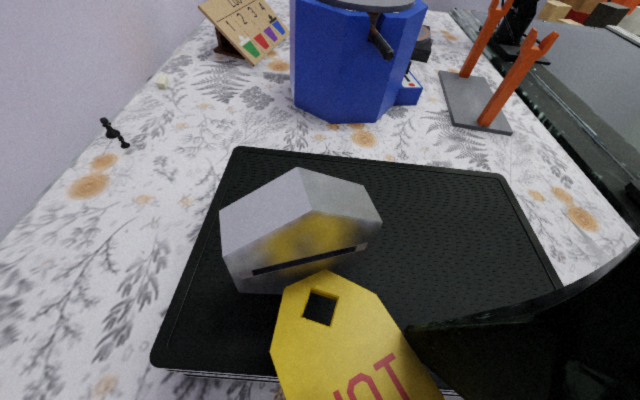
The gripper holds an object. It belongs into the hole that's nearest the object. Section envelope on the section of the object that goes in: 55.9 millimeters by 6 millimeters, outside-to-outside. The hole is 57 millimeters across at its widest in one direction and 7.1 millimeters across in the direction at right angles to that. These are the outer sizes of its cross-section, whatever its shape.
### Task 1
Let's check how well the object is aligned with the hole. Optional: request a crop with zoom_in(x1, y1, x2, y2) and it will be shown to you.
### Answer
zoom_in(170, 140, 430, 400)
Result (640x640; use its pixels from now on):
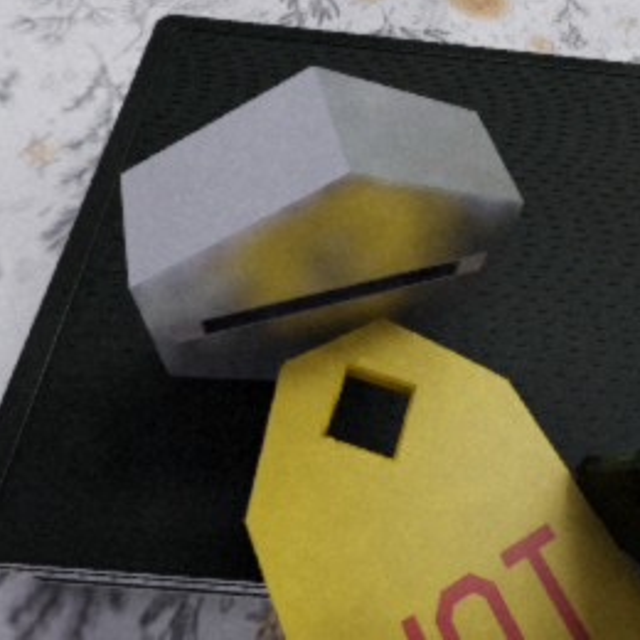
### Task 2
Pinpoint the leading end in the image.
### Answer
(333, 344)
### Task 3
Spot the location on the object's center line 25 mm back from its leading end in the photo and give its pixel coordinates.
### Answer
(383, 444)
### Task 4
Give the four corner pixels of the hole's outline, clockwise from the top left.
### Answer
(200, 321), (461, 259), (455, 274), (204, 335)
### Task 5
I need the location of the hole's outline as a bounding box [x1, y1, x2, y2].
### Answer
[200, 259, 461, 335]
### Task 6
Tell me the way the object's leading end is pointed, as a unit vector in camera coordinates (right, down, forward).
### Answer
[-0.46, -0.67, 0.58]
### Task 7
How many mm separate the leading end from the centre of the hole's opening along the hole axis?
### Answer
3.4 mm
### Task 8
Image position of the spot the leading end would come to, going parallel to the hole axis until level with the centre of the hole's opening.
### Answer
(330, 331)
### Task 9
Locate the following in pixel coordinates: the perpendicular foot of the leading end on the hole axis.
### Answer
(341, 310)
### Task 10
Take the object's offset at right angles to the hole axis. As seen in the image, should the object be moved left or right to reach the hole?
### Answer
Right
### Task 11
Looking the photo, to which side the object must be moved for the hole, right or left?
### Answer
Right
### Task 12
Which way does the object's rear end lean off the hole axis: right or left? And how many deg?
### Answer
Right, 10.6°
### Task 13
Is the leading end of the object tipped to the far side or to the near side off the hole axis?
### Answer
Far side
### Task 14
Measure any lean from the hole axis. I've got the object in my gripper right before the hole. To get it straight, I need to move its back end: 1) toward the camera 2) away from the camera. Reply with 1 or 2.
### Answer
2
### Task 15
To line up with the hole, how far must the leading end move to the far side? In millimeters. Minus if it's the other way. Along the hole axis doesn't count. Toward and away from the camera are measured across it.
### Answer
-18.6
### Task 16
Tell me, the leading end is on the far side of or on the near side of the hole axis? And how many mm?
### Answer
Far side, 18.6 mm
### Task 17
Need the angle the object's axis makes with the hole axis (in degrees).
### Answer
11.1°
